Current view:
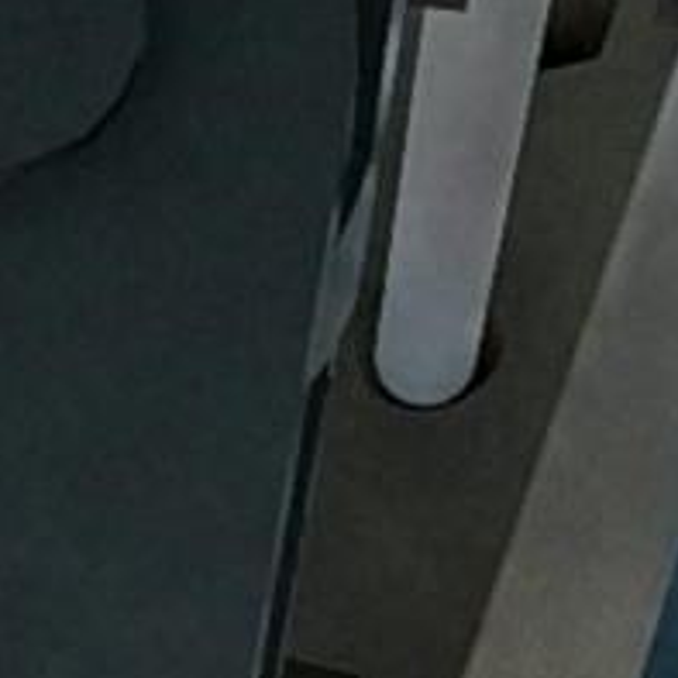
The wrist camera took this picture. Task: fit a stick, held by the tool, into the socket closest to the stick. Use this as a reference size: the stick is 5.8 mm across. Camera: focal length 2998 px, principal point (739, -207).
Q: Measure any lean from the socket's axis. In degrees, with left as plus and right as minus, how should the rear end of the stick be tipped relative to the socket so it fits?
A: +9°

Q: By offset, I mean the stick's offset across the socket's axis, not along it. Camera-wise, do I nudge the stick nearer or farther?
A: farther

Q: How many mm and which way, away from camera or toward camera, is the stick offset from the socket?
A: 6.0 mm toward the camera.

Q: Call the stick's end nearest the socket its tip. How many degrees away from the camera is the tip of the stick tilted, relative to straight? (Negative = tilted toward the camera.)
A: 9°

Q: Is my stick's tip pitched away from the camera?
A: Yes.
